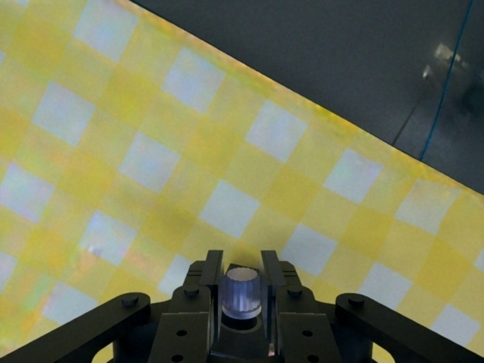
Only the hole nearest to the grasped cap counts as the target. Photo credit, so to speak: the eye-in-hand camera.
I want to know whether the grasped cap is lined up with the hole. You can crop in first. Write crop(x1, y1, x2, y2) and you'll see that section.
crop(180, 240, 300, 360)
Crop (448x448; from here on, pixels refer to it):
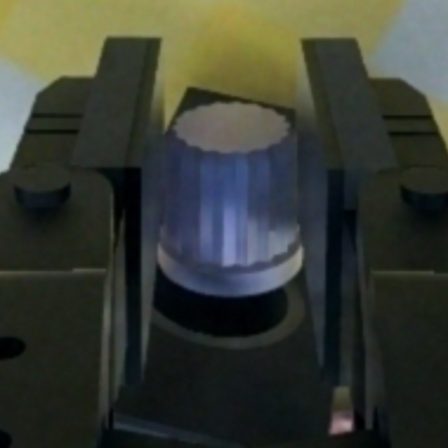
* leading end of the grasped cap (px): x=230, y=255
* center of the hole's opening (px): x=215, y=292
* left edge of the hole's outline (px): x=143, y=277
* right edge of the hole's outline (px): x=288, y=307
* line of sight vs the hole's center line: 59°
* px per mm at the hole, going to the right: 8.2
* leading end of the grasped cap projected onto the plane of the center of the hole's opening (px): x=221, y=306
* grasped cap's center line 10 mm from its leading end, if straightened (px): x=244, y=178
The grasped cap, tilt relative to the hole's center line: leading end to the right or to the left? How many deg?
9° right
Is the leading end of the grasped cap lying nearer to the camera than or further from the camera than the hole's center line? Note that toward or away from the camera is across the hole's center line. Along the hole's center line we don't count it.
nearer
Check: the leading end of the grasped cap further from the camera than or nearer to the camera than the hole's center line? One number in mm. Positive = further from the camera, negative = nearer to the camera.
-2.8
